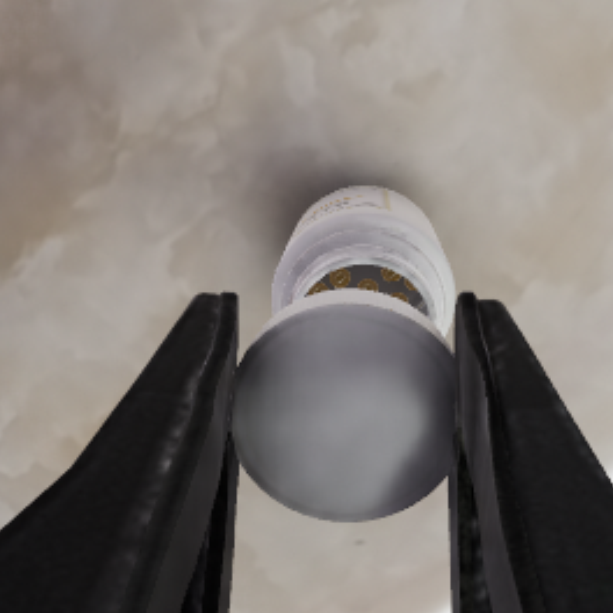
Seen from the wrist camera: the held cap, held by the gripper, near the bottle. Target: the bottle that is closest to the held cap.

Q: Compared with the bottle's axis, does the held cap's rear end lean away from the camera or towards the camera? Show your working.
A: Leading end at x=349, y=392
10 mm back along its center line: x=348, y=412
If it were straight, that would be at x=347, y=421
The difference has a component of 9.1 px towards the camera
At about 7.29 px/mm, that's 9.1 / 7.29 = 1.2 mm
Its rear end leans asin(1.2 / 10) = 7° that way, so its leading end points away from the camera
=> Towards

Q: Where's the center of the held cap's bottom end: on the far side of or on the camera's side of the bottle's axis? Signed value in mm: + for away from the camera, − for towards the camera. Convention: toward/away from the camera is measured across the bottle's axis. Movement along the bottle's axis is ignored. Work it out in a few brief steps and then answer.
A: Leading end at x=349, y=392, bottle at x=363, y=327
Gap along the axis ≈ 29.8 mm
Pushed straight on, it lands at x=352, y=328
Its miss has a component of 1.3 px away from the camera
Scale that way ≈ 5.6 px/mm
Offset = 1.3 / 5.6 = 0.2 mm
=> 0.2

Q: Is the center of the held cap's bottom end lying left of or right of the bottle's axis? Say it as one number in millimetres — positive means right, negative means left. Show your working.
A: Leading end at x=349, y=392, bottle at x=363, y=327
Gap along the axis ≈ 29.8 mm
Pushed straight on, it lands at x=352, y=328
Its miss has a component of 10.1 px left
Scale that way ≈ 6.13 px/mm
Offset = 10.1 / 6.13 = 1.6 mm
=> -1.6
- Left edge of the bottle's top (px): x=287, y=324
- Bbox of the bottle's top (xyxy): [288, 257, 436, 392]
